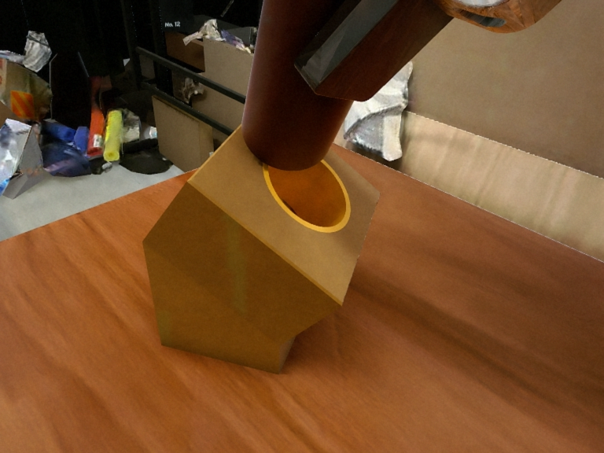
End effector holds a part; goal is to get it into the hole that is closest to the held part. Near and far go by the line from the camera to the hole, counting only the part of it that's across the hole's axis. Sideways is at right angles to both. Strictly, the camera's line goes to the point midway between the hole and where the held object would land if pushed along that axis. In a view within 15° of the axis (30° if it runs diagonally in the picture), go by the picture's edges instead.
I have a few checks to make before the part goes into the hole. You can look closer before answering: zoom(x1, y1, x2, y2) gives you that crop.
zoom(150, 0, 510, 360)
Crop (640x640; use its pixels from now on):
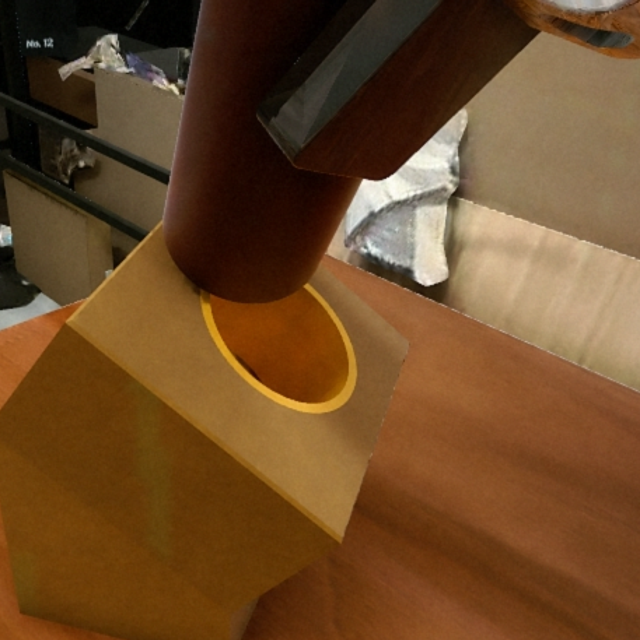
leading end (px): (244, 232)
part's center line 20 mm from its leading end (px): (270, 156)
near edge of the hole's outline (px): (247, 372)

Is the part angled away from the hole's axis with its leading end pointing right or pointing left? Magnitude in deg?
11° right

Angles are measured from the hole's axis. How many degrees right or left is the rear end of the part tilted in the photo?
11° left.
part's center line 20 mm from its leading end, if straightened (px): (318, 147)

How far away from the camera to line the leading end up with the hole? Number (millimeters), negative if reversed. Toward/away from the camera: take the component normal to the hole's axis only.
-3

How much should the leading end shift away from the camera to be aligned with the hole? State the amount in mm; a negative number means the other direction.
-3
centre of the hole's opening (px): (282, 330)
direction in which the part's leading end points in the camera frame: [-0.22, 0.37, 0.90]
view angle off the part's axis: 35°

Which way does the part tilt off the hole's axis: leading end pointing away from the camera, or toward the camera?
away

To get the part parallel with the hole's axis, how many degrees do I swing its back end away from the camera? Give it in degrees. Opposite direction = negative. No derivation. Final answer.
25
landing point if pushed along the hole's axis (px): (221, 258)
